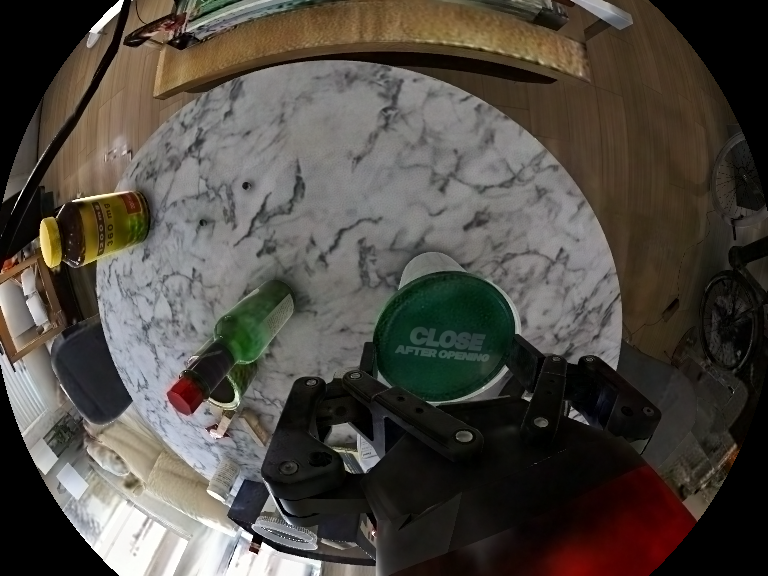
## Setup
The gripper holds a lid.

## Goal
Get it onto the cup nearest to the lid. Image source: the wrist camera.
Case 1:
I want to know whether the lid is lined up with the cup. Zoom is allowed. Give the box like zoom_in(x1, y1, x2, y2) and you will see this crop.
zoom_in(370, 190, 660, 480)
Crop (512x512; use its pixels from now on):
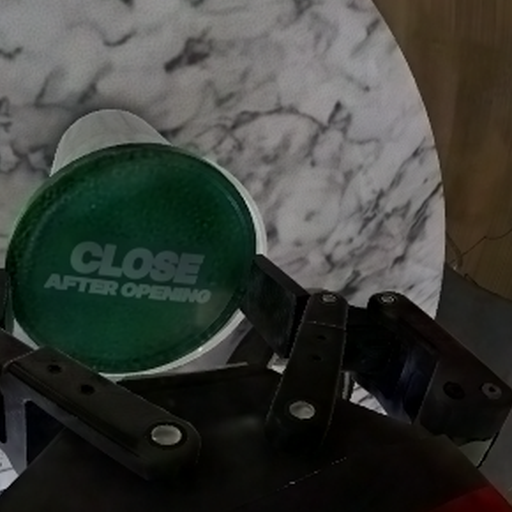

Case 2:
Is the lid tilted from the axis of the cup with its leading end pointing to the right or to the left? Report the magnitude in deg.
3.6 degrees left

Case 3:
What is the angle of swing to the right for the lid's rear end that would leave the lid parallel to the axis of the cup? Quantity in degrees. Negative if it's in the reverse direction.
-3.6

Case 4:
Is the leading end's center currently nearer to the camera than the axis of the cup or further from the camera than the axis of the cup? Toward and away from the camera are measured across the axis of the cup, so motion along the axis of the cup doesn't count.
Nearer

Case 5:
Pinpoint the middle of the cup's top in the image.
(141, 281)

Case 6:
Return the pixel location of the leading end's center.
(132, 266)

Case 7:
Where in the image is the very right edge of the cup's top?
(268, 242)

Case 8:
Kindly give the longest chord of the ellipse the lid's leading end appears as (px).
251

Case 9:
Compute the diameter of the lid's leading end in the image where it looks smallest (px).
212

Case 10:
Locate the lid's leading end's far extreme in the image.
(155, 356)

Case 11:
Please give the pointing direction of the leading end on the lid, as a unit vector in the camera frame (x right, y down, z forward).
[0.01, -0.32, 0.95]

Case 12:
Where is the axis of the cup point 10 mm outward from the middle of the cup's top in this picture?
(145, 297)

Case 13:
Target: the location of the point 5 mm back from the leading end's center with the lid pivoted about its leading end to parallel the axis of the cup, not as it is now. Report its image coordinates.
(134, 274)

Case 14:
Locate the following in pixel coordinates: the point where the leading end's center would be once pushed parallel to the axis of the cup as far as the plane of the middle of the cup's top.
(131, 261)

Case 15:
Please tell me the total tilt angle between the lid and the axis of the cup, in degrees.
3.7
